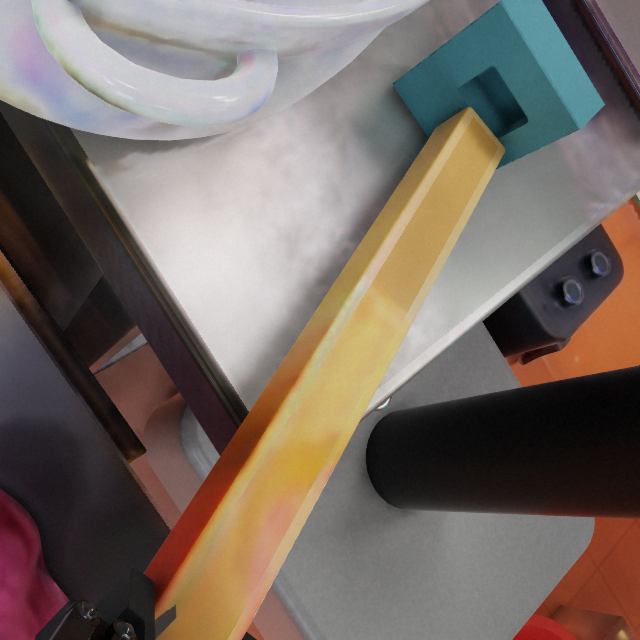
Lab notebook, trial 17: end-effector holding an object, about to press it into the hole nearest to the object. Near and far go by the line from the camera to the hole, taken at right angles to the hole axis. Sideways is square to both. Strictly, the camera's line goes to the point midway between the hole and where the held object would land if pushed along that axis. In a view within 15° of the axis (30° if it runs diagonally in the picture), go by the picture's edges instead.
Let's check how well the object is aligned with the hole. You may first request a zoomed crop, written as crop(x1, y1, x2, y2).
crop(270, 0, 540, 270)
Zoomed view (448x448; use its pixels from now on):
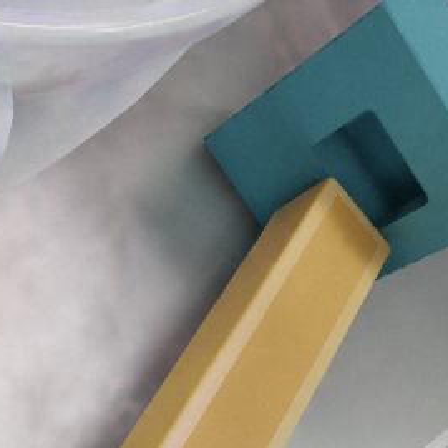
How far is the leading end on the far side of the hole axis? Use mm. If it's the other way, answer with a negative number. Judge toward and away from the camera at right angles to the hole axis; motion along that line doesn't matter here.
+16.9
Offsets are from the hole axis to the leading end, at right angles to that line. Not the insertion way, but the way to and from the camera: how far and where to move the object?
16.9 mm closer to the camera
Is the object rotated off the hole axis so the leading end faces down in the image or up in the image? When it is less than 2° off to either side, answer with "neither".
Up
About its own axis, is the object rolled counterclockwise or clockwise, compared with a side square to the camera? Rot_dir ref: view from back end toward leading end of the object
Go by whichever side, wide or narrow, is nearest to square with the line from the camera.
Clockwise
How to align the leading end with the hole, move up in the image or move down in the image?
Up
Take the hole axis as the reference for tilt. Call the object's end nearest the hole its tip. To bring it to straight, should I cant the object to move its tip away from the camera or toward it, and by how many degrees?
Tip toward the camera, 6°
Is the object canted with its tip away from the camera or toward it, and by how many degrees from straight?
Tip away from the camera, 6°
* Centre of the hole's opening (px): [369, 174]
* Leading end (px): [334, 227]
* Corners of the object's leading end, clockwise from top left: [275, 209], [332, 172], [394, 246], [335, 279]
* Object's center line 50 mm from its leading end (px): [263, 346]
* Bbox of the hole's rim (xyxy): [310, 106, 431, 236]
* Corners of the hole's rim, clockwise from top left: [310, 147], [370, 106], [431, 202], [367, 236]
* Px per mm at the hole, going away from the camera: 3.3
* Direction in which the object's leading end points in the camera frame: [0.45, -0.70, 0.55]
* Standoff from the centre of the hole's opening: 3.2 mm
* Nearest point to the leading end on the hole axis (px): [362, 180]
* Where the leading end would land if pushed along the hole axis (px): [340, 222]
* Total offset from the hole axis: 17.4 mm
